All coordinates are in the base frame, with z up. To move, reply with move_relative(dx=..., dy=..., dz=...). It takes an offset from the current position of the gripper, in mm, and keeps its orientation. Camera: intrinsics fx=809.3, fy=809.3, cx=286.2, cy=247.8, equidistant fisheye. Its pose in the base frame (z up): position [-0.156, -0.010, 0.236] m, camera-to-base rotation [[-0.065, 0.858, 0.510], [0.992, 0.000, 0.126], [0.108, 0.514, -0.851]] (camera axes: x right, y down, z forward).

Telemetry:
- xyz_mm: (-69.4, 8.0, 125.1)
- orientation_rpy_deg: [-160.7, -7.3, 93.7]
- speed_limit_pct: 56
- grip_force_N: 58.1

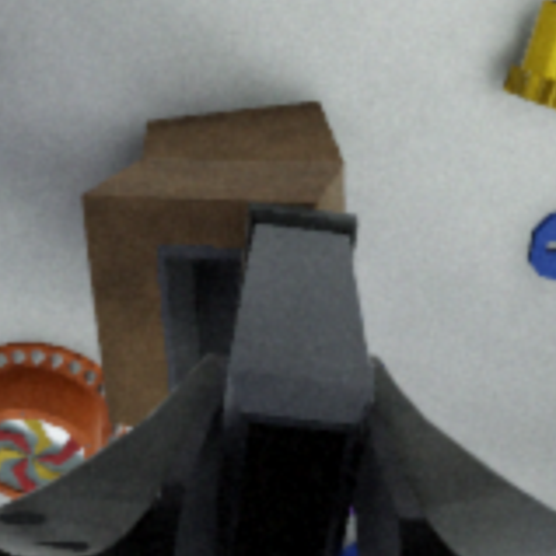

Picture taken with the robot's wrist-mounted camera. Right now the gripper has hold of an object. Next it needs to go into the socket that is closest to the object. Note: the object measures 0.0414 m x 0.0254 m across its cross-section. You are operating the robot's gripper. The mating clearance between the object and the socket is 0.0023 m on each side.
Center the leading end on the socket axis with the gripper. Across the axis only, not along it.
move_relative(dx=23.1, dy=-19.6, dz=-2.7)
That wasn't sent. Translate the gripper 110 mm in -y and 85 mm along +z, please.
move_relative(dx=0.0, dy=-110.0, dz=85.0)
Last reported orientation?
[-160.7, -7.3, 93.7]
